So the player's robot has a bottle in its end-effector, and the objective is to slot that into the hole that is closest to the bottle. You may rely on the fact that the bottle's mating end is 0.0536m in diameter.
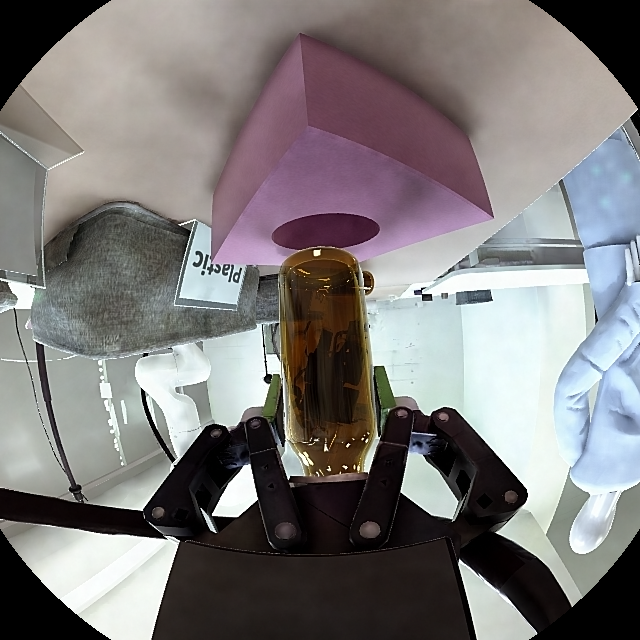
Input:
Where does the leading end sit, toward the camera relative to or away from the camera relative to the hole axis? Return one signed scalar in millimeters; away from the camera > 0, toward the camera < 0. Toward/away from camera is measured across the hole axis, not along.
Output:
30.6
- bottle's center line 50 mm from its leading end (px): [325, 340]
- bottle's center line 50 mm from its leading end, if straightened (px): [325, 342]
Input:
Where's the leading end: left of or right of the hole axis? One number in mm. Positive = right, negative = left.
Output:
-5.2
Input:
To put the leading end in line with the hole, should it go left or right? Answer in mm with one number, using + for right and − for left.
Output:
5.2
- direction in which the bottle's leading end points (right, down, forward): [-0.07, -0.96, 0.28]
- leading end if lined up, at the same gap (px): [327, 251]
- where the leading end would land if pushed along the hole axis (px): [318, 251]
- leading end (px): [319, 264]
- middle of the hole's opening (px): [325, 235]
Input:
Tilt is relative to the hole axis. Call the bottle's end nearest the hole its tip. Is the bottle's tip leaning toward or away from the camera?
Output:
It's leaning away from the camera.
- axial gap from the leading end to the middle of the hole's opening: 9.2 mm
